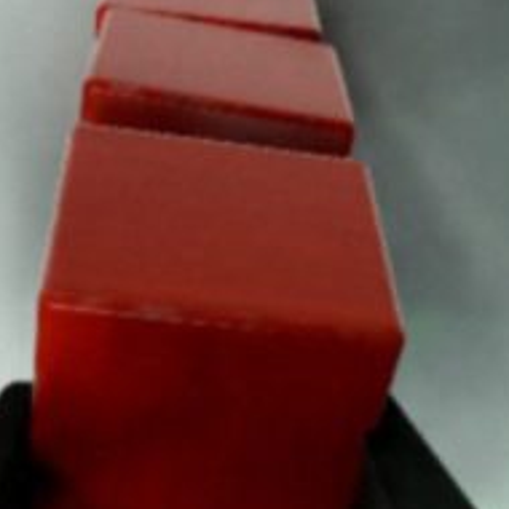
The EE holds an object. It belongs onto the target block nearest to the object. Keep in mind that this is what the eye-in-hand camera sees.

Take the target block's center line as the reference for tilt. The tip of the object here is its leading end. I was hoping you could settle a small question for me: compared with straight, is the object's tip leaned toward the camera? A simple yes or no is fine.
Yes

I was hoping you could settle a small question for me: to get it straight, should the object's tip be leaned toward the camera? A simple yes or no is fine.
No

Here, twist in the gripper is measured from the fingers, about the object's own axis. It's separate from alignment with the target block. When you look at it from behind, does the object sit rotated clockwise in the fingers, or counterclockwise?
clockwise

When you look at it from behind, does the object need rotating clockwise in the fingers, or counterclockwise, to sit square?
counterclockwise

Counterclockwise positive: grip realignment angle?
+8°
